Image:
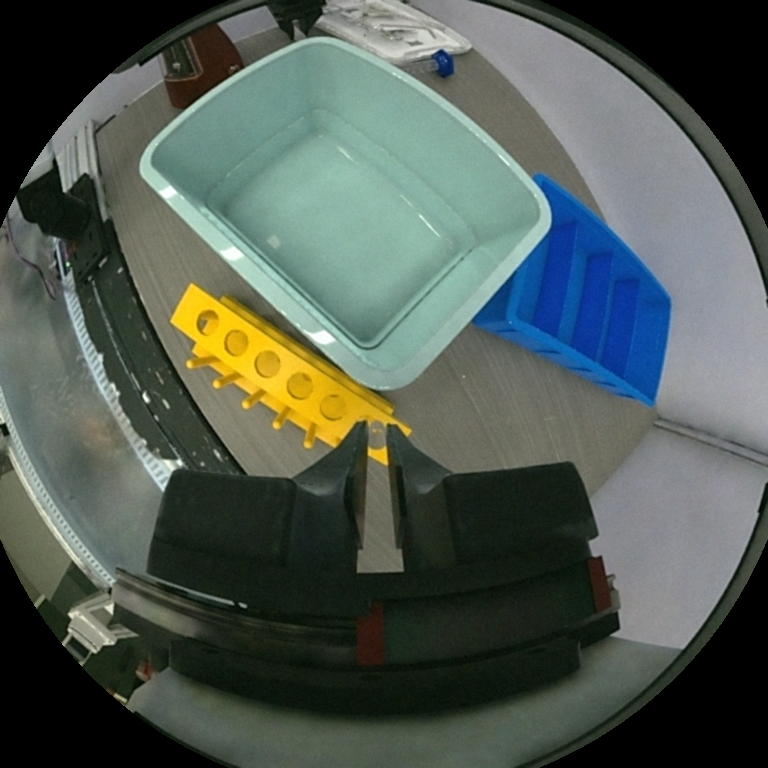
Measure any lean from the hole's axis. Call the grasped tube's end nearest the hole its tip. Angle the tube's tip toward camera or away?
toward

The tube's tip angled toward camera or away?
away

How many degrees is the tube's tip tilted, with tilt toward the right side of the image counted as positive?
3°

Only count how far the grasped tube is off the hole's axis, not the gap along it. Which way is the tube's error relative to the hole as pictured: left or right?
Right

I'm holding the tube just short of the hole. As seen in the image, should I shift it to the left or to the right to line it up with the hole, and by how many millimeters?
To the left, 8.4 mm

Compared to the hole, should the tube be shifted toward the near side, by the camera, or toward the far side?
Toward the far side, 2.6 mm.

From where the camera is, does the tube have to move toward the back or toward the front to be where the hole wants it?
back

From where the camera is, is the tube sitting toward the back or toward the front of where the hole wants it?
front
